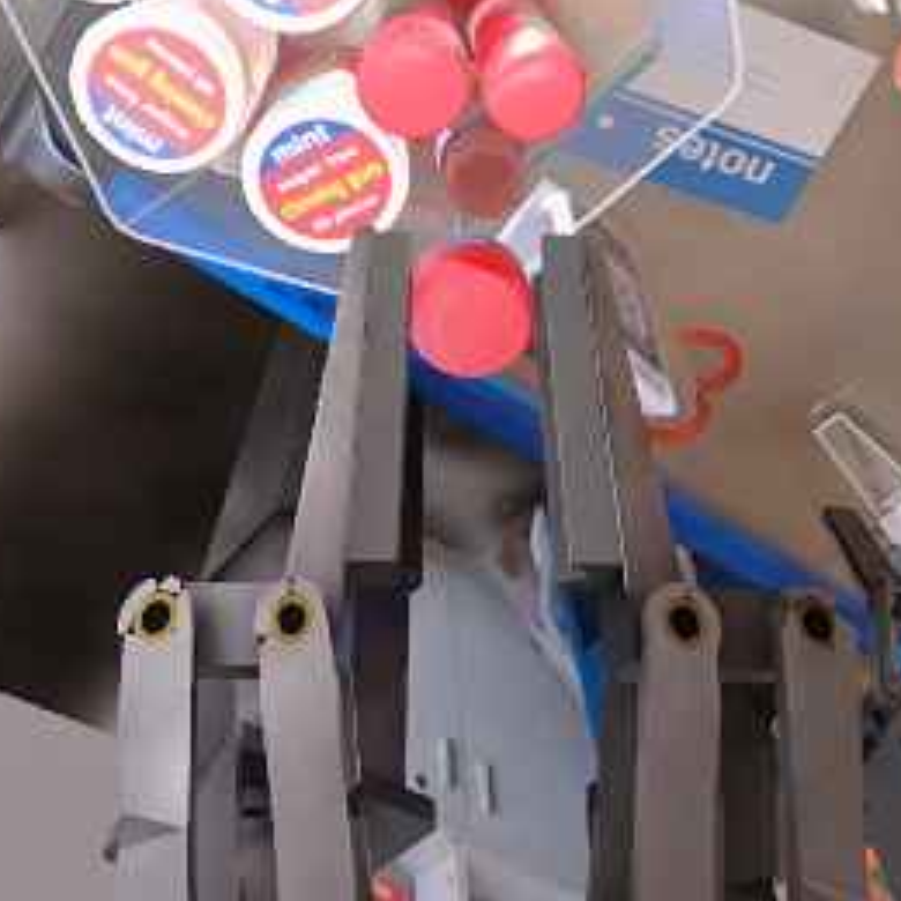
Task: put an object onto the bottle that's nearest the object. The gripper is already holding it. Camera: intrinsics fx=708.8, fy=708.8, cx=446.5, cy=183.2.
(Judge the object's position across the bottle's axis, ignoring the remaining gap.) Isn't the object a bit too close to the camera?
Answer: No
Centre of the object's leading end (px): (468, 289)
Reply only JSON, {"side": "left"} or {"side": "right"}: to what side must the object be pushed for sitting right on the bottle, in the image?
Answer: {"side": "right"}
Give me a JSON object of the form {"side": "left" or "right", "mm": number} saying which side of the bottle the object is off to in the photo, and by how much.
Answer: {"side": "left", "mm": 8.6}
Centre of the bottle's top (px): (486, 184)
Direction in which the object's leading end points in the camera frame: [-0.01, -0.24, 0.97]
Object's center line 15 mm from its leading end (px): (471, 314)
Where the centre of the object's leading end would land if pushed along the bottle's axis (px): (461, 213)
